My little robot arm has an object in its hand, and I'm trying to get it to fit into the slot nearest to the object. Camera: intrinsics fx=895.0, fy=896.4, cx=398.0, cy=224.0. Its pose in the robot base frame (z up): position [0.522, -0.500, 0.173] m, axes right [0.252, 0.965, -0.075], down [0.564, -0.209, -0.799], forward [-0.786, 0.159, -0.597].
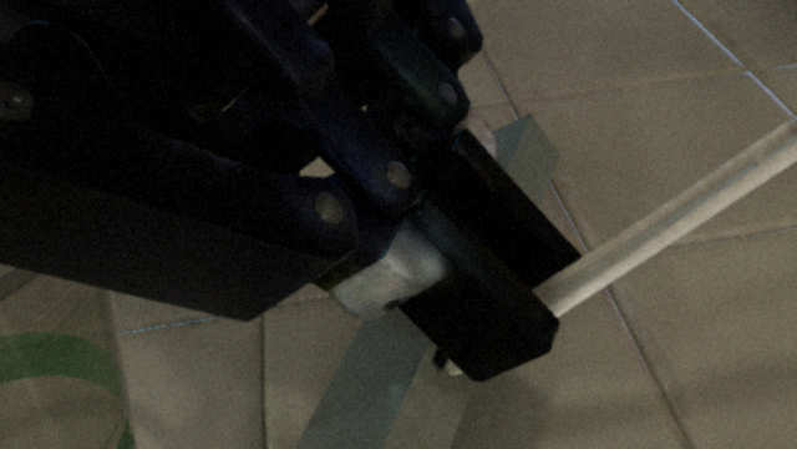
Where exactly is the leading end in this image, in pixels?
[448, 366]
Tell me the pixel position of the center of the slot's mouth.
[448, 342]
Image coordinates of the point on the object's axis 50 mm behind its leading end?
[610, 258]
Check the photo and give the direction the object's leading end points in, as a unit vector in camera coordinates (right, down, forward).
[-0.55, 0.50, 0.67]
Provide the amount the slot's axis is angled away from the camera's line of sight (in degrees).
53 deg
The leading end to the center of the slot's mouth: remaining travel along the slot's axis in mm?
2.7 mm
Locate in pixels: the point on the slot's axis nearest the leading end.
[457, 339]
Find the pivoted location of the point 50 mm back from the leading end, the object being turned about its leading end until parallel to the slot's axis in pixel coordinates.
[653, 303]
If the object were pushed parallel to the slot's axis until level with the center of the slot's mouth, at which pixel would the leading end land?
[438, 369]
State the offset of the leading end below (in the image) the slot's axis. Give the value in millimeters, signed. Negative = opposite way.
+5.0
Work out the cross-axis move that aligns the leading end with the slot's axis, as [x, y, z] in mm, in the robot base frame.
[-6.8, 4.3, 0.6]
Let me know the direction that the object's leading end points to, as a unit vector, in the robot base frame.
[-0.38, -0.53, -0.76]
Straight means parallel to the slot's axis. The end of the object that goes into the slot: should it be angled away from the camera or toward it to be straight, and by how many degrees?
Toward the camera, 8°
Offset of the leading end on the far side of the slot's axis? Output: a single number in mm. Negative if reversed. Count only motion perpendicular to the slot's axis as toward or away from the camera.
-6.3
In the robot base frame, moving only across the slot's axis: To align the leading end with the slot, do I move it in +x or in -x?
-x
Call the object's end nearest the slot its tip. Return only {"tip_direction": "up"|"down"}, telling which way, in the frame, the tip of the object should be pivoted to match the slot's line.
{"tip_direction": "up"}
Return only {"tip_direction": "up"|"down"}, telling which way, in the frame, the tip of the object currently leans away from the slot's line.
{"tip_direction": "down"}
